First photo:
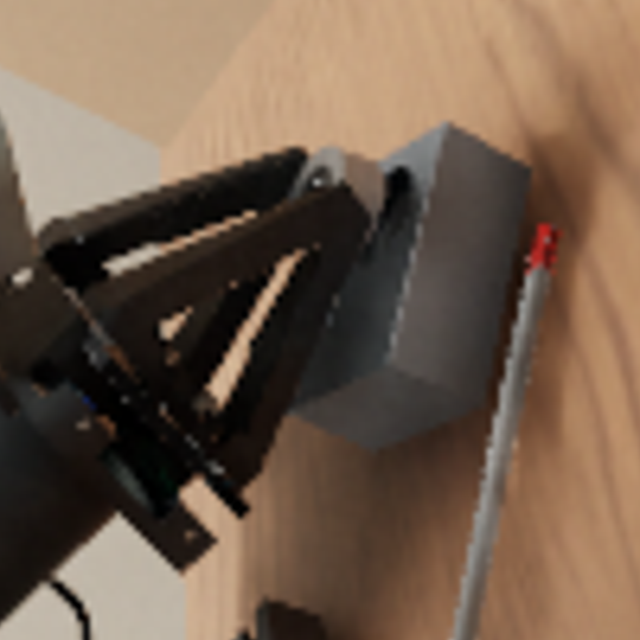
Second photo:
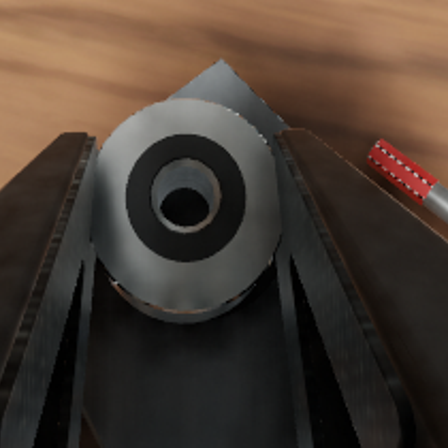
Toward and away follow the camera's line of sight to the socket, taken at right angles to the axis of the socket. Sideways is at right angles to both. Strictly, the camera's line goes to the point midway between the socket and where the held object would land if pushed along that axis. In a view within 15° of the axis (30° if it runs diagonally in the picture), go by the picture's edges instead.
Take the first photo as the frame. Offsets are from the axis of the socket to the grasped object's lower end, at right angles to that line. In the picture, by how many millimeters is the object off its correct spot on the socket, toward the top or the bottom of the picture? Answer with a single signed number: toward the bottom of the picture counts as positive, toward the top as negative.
+2 mm
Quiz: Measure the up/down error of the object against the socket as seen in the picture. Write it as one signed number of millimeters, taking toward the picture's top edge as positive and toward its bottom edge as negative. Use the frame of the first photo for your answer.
-2 mm
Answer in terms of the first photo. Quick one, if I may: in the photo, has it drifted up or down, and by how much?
Down, 2 mm
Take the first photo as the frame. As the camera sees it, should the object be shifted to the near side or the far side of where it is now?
the near side
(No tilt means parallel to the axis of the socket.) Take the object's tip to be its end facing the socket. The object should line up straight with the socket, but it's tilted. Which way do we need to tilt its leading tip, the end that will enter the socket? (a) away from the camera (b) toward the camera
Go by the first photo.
b
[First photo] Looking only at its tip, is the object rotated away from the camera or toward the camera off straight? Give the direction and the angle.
Away from the camera, 5°
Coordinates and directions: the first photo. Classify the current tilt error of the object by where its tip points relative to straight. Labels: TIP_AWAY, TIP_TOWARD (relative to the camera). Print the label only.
TIP_AWAY
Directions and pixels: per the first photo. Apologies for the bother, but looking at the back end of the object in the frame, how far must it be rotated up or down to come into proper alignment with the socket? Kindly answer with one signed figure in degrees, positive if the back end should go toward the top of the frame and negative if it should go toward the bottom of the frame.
+6°
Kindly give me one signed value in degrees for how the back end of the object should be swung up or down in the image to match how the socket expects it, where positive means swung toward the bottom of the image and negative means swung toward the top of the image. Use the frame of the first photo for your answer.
-6°
